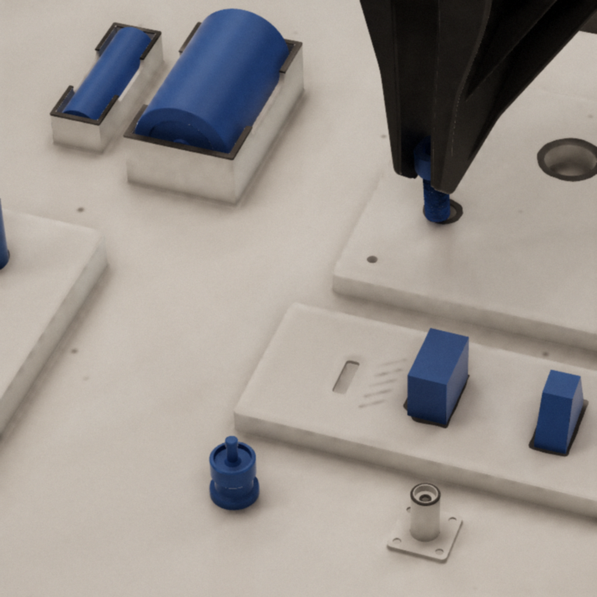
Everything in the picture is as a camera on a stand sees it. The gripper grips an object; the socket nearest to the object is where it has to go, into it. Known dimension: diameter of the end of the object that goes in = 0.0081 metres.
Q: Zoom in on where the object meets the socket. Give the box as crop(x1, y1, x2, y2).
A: crop(390, 180, 490, 280)
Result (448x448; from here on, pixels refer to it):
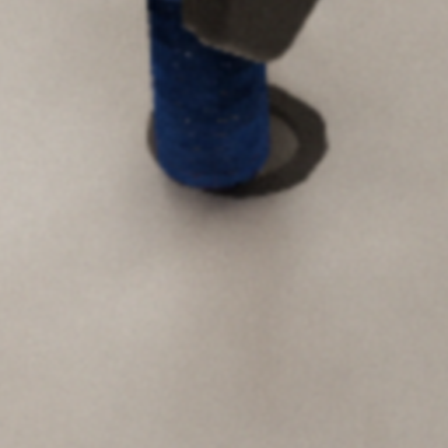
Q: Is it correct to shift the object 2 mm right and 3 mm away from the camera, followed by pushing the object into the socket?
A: No. Swing the object's rear end 3 degrees right and 4 degrees away from the camera, pivoting on its leading end. Then make that move, and slide it straight in.
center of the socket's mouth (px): (236, 137)
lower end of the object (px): (213, 155)
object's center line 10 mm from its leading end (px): (207, 54)
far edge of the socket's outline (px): (237, 97)
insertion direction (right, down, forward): [0.03, 0.74, 0.68]
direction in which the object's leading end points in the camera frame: [0.09, 0.69, 0.72]
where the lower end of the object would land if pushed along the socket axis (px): (213, 167)
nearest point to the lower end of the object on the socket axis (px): (237, 126)
